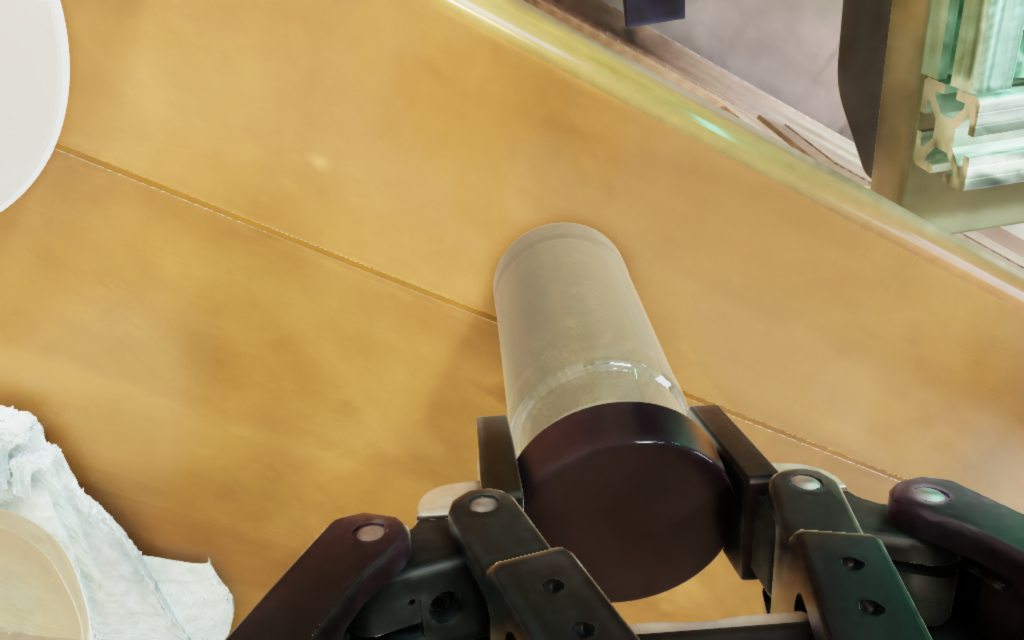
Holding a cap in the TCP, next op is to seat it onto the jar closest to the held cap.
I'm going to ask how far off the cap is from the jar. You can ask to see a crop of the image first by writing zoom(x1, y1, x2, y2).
zoom(450, 300, 790, 640)
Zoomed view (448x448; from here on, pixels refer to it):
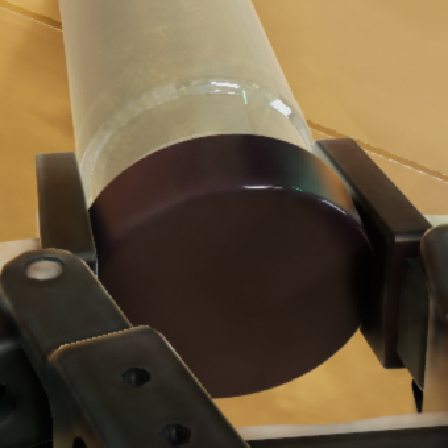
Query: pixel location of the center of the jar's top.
[211, 224]
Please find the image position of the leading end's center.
[215, 244]
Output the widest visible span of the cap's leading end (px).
282 px
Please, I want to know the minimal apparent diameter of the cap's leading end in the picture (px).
204 px
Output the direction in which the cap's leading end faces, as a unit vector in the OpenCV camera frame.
[-0.08, -0.52, 0.85]
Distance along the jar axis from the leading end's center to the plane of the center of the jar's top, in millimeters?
7.3 mm
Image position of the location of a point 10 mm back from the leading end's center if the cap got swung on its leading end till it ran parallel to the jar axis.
[228, 292]
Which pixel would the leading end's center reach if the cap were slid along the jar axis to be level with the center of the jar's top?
[206, 213]
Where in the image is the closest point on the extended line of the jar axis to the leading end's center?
[219, 256]
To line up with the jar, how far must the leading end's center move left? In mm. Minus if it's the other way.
-0.2
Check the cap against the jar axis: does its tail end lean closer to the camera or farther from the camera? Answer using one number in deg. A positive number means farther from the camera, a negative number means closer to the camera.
0
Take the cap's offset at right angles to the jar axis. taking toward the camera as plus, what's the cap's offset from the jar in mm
+2.7 mm
